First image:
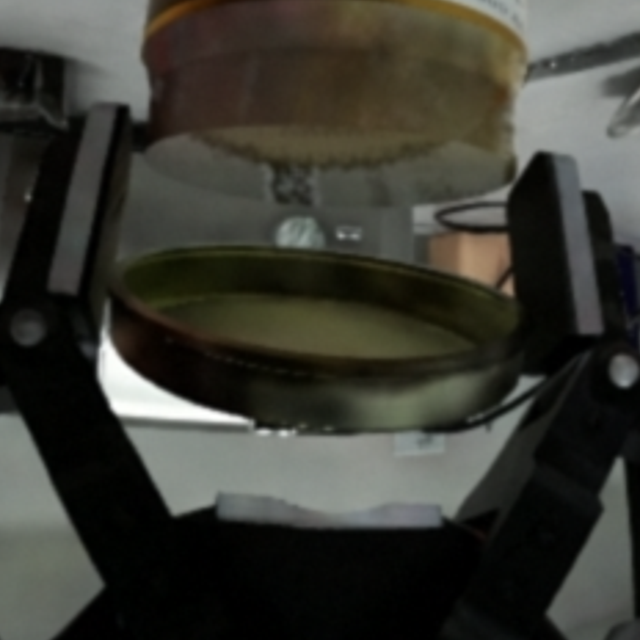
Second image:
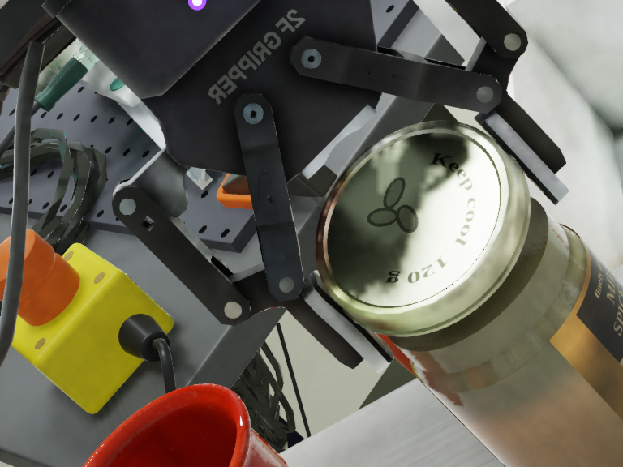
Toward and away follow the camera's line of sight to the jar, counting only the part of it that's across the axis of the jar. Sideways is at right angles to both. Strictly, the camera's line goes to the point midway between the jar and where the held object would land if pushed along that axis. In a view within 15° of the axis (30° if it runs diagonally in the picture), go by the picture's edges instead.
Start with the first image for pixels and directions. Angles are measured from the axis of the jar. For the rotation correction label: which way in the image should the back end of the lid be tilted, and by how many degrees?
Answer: Right, 4°
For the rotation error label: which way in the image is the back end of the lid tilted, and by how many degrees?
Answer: Left, 4°
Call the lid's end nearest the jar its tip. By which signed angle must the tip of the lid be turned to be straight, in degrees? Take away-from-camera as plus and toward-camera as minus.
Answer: +19°
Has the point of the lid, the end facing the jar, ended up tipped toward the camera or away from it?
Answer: Toward the camera
